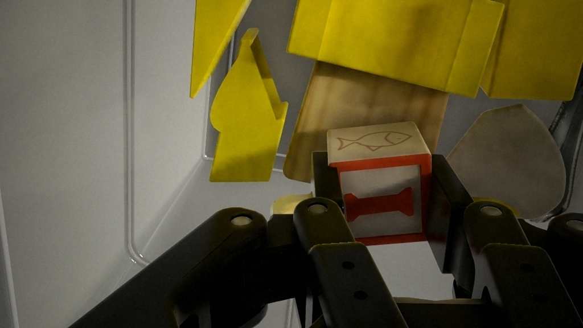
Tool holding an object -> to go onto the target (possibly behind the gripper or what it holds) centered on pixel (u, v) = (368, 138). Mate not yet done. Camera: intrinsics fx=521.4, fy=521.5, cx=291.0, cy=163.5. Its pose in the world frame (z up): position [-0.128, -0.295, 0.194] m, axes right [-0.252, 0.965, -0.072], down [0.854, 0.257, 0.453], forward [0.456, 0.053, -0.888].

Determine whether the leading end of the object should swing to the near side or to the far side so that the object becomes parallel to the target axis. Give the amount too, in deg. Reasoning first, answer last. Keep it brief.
Leading end at [372, 164]
30 mm back along its center line: [381, 202]
If it were straight, that would be at [379, 208]
The difference has a component of 6.2 px to the near side
At about 2.8 px/mm, that's 6.2 / 2.8 = 2.2 mm
Its back end leans asin(2.2 / 30) = 4° that way, so its leading end points to the far side
So: near side, 4 deg
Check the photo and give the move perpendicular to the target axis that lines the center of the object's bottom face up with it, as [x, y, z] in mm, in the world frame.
[-3.6, -2.0, 0.0]
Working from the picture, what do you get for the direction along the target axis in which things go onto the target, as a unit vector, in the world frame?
[0.00, 0.00, -1.00]
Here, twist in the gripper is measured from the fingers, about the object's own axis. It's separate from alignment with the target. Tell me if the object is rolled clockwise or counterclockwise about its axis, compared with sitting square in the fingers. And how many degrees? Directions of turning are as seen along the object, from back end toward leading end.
counterclockwise, 8 deg
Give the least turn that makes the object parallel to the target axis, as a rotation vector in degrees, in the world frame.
[0, 5, 0]
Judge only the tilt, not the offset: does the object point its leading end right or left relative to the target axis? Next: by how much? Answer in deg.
left, 2 deg
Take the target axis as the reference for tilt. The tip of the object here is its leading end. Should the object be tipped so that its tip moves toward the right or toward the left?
Its tip should move toward the right.
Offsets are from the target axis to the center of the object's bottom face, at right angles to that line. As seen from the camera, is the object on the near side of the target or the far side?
far
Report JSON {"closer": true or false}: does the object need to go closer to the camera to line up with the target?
{"closer": true}
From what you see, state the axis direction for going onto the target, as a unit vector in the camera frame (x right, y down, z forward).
[0.07, -0.45, 0.89]
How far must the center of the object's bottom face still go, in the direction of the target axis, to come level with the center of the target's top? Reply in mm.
13.8 mm
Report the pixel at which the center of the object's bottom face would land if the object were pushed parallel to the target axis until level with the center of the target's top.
[370, 147]
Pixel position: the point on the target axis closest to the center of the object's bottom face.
[370, 154]
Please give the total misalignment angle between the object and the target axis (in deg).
5 deg
